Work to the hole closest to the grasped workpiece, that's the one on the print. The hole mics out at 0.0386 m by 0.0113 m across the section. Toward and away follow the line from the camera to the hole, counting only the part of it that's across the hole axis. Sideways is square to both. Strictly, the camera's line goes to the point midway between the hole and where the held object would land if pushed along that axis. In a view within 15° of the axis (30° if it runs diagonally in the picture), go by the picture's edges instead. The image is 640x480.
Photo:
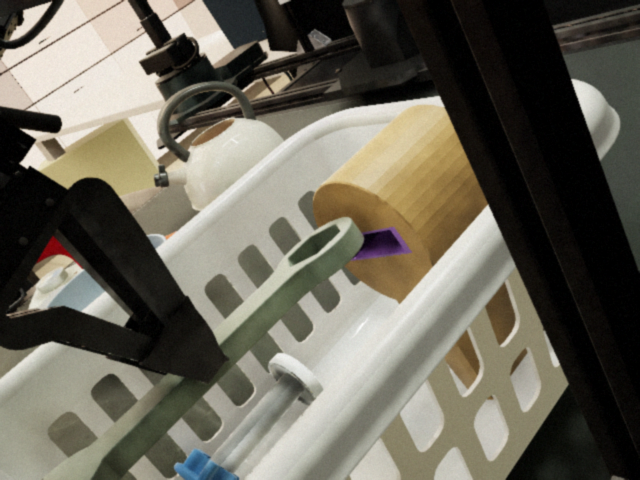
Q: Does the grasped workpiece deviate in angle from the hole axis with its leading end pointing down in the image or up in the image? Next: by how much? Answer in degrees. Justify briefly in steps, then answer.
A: Leading end at (349, 225)
50 mm back along its center line: (266, 305)
If it were straight, that would be at (267, 306)
The difference has a component of 1.0 px up in the image
At about 2.61 px/mm, that's 1.0 / 2.61 = 0.4 mm
Its tail end leans asin(0.4 / 50) = 0° that way
Answer: 0 degrees

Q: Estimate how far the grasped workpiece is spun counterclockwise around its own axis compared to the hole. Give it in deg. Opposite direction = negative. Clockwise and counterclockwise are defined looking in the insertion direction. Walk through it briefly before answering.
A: Across its leading end, its midline runs from (342, 216) to (355, 234)
Matched to the hole, that would run from (342, 217) to (355, 234)
So it's rolled about 1° clockwise
Answer: -1

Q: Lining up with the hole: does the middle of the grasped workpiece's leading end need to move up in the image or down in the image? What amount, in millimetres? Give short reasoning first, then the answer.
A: Leading end at (349, 225), hole at (370, 245)
Gap along the axis ≈ 2.8 mm
Pushed straight in, it lands at (353, 221)
Its miss has a component of 28.8 px up in the image
Scale that way ≈ 2.38 px/mm
Offset = 28.8 / 2.38 = 12.1 mm
Answer: down, 12.1 mm

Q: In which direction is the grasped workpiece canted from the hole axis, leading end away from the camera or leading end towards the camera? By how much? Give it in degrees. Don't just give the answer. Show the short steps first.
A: If it were straight, the grasped workpiece would be seen about 61° from end-on
It's seen about 61° from end-on
Its tail end leans 61 - 61 = 0°
Answer: 0 degrees

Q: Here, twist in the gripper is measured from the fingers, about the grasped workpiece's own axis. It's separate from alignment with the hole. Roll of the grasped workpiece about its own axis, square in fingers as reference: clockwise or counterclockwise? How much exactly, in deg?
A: 0 degrees

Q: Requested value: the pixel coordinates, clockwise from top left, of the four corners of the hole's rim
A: (339, 239), (390, 229), (405, 251), (353, 258)

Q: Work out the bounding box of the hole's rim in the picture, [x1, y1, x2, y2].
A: [339, 229, 405, 258]

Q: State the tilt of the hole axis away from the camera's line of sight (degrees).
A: 61 degrees

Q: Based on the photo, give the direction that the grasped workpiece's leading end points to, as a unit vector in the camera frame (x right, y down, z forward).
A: [0.65, -0.62, 0.44]

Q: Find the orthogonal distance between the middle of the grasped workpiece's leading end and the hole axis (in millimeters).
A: 12.6 mm
